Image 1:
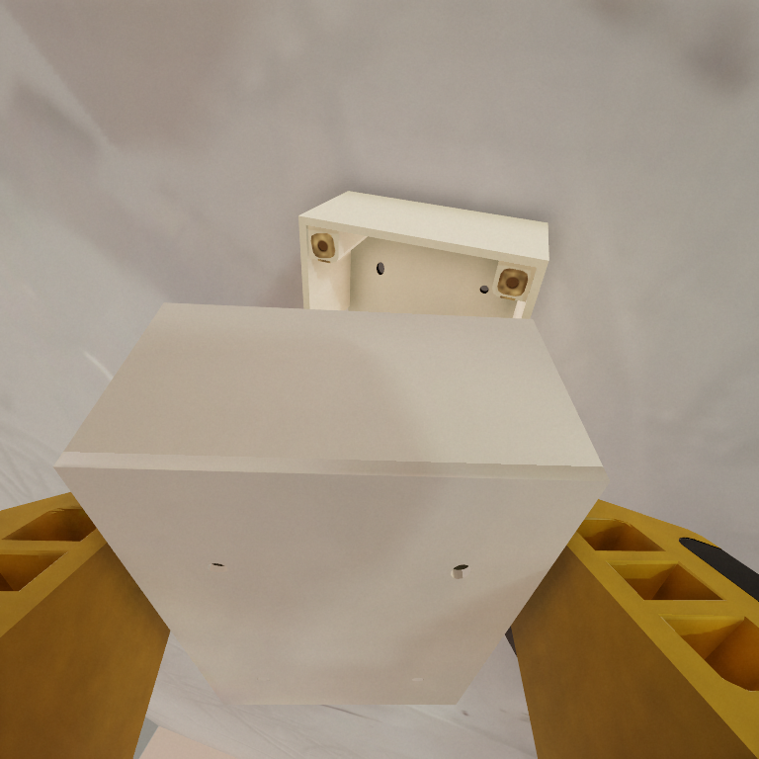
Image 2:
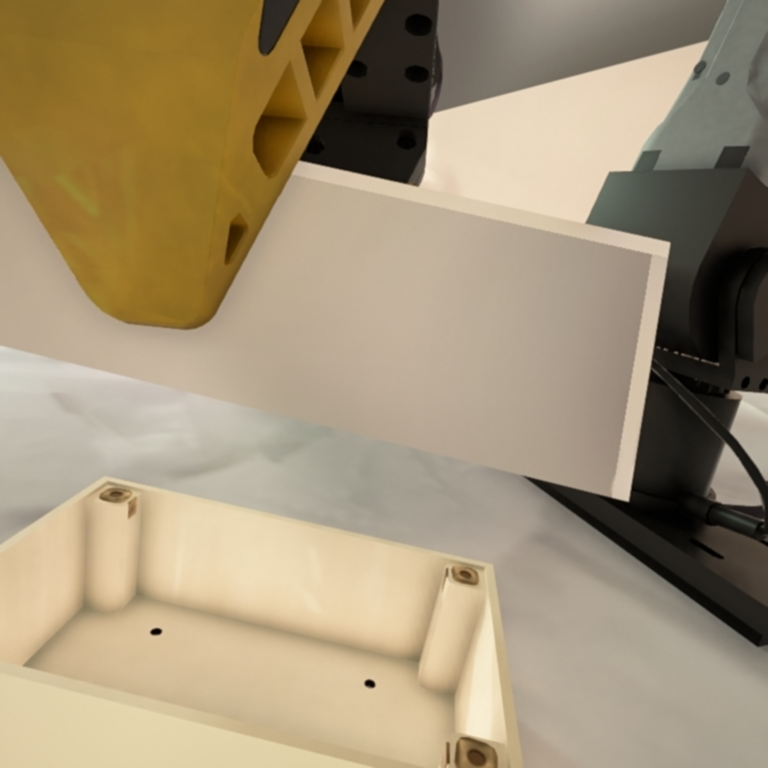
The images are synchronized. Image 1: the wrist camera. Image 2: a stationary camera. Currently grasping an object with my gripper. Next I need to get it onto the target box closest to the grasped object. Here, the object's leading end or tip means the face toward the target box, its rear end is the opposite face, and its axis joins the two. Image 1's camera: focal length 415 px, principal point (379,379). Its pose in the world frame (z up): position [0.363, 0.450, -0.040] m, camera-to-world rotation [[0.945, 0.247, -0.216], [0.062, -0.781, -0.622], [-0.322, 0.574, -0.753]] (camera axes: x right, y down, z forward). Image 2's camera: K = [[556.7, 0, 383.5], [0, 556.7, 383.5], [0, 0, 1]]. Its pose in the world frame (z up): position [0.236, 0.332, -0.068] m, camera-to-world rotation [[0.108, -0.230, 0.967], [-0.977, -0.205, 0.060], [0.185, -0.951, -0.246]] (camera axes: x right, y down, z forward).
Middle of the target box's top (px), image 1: (396,396)
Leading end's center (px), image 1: (348,488)
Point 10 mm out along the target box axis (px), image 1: (387,414)
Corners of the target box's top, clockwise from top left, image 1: (297,214), (550,260), (464,519), (312,470)
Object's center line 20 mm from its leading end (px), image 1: (345,561)
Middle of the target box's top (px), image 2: (253,591)
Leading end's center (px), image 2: (279,413)
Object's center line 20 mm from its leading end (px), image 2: (305,316)
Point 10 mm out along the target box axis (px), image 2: (259,551)
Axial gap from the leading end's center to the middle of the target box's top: 41 mm
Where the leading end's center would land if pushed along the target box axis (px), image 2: (252,594)
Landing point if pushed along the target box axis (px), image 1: (394,395)
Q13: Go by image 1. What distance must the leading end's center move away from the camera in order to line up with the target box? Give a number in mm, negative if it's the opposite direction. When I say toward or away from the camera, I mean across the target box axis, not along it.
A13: 0
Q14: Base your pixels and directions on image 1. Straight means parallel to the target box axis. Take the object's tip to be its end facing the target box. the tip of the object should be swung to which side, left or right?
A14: right
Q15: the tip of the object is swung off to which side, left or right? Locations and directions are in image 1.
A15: left
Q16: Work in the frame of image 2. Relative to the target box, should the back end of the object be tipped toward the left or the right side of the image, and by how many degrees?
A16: Toward the left side, 6 degrees
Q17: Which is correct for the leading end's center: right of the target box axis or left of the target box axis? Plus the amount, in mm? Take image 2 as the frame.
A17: 0 mm
